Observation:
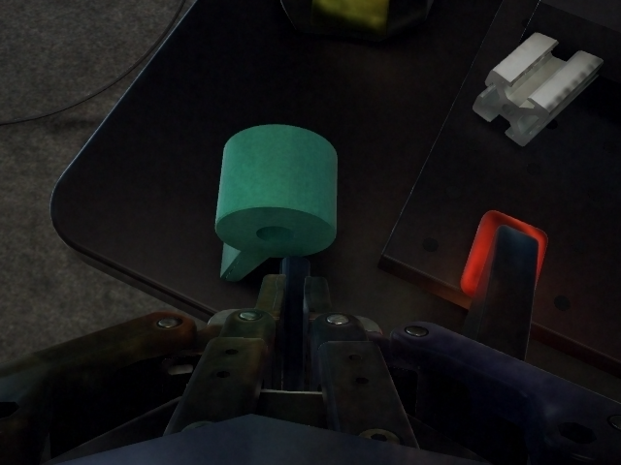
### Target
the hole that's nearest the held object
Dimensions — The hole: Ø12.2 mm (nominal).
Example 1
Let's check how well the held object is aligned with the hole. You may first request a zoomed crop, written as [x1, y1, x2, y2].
[210, 200, 390, 380]
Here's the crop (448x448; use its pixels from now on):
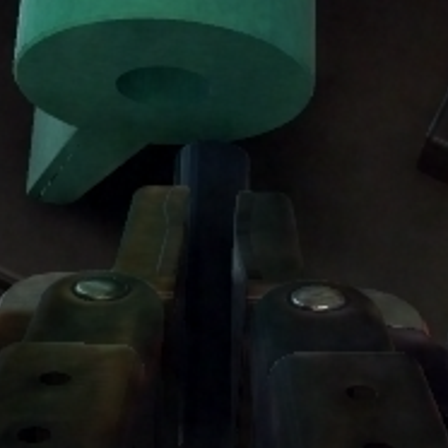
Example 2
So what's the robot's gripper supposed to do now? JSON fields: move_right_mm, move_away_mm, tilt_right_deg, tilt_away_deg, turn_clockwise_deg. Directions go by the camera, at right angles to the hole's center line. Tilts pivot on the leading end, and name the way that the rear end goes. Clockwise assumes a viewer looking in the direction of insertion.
{"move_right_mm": -6.8, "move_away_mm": -15.3, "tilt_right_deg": -1, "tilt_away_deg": 6, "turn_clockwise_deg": 0}
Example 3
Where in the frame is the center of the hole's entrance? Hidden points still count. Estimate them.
(164, 87)
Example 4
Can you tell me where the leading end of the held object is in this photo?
(212, 156)
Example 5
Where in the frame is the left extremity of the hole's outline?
(115, 84)
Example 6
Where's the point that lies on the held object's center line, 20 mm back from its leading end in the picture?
(207, 293)
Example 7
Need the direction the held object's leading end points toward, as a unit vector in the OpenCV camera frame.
[0.02, -0.85, 0.52]
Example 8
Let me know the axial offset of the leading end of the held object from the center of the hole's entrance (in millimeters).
3
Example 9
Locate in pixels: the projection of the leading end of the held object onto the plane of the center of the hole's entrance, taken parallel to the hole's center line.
(213, 137)
